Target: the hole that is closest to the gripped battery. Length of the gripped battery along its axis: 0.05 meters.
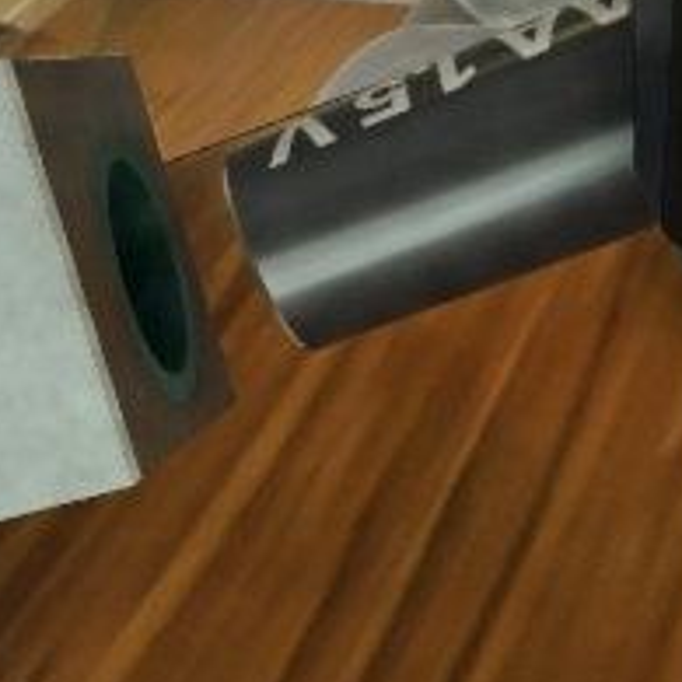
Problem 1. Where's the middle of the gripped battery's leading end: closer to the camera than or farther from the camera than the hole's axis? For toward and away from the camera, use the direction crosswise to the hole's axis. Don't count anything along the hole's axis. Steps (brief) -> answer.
Leading end at (261, 253), hole at (147, 266)
Gap along the axis ≈ 10.0 mm
Pushed straight in, it lands at (126, 293)
Its miss has a component of 28.2 px closer to the camera
Scale that way ≈ 4.17 px/mm
Offset = 28.2 / 4.17 = 6.8 mm
=> Closer
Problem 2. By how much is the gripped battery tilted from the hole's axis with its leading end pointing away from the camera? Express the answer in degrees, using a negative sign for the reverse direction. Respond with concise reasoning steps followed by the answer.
If it were straight, the gripped battery would be seen about 76° from end-on
It's seen about 78° from end-on
Its rear end leans 78 - 76 = 2° farther from the camera, so its leading end points closer to the camera
=> -2
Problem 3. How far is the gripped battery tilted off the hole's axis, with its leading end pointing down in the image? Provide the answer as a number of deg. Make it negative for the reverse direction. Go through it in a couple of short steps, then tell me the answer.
Leading end at (261, 253)
20 mm back along its center line: (545, 136)
If it were straight, that would be at (555, 165)
The difference has a component of 29.7 px up in the image
At about 15.6 px/mm, that's 29.7 / 15.6 = 1.9 mm
Its rear end leans asin(1.9 / 20) = 5° that way, so its leading end points down in the image
=> 5
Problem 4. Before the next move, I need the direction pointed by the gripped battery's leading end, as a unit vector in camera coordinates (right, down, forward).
[-0.87, 0.36, 0.34]
